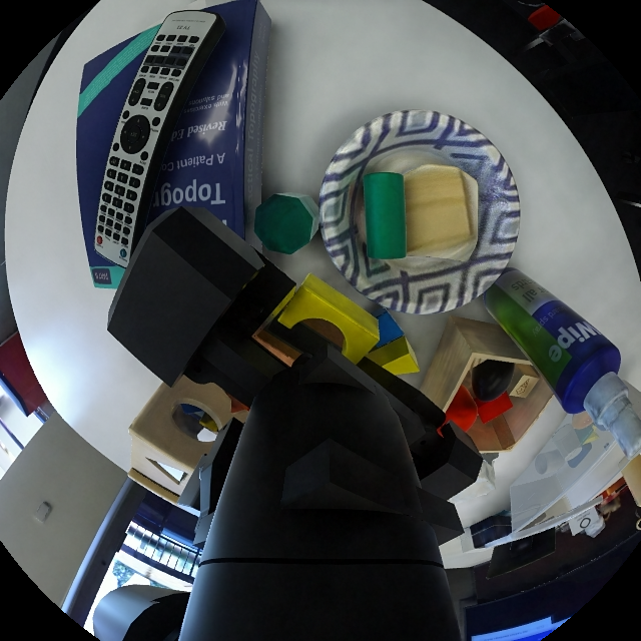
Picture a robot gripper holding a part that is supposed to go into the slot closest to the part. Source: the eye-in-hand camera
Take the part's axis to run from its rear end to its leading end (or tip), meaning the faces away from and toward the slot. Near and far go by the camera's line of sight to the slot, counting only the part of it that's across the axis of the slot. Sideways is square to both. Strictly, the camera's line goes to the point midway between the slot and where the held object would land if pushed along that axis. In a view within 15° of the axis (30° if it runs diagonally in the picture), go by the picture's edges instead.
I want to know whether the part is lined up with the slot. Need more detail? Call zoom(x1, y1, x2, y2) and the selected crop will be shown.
zoom(220, 240, 370, 390)
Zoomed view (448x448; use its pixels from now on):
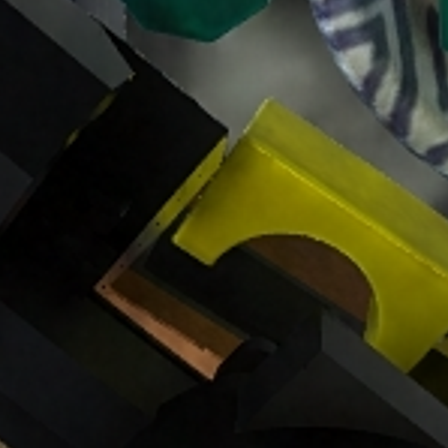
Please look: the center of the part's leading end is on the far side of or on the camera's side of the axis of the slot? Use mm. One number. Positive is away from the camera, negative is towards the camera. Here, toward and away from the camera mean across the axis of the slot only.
-1.8
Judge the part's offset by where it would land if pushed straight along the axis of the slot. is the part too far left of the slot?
no
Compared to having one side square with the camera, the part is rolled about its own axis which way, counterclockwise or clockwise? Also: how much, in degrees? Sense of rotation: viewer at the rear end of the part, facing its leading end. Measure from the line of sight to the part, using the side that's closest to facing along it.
12 deg counterclockwise
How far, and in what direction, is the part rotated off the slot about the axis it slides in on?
3 degrees clockwise
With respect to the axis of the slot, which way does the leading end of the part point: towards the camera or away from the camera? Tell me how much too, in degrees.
1 deg away
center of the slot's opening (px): [267, 304]
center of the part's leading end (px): [295, 285]
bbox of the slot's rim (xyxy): [142, 205, 371, 408]
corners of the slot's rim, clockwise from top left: [175, 205], [371, 333], [367, 408], [142, 267]
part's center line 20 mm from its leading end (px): [344, 224]
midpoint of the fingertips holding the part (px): [313, 272]
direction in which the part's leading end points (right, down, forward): [-0.55, 0.70, 0.45]
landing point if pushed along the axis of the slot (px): [272, 312]
